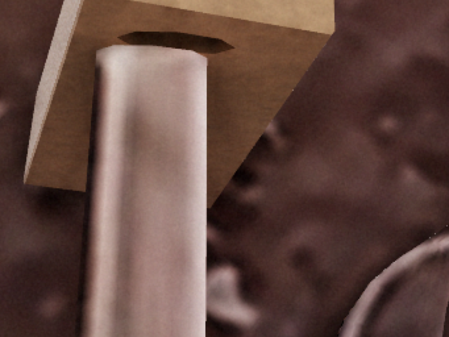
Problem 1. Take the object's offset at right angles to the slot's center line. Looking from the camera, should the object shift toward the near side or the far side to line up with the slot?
Near side
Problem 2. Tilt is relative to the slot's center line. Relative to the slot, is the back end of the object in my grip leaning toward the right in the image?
Yes
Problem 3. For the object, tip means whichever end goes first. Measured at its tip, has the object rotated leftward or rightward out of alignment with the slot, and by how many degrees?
Leftward, 2°
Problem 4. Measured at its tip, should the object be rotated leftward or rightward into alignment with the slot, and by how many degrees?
Rightward, 2°
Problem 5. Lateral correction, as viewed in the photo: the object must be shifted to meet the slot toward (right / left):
Right
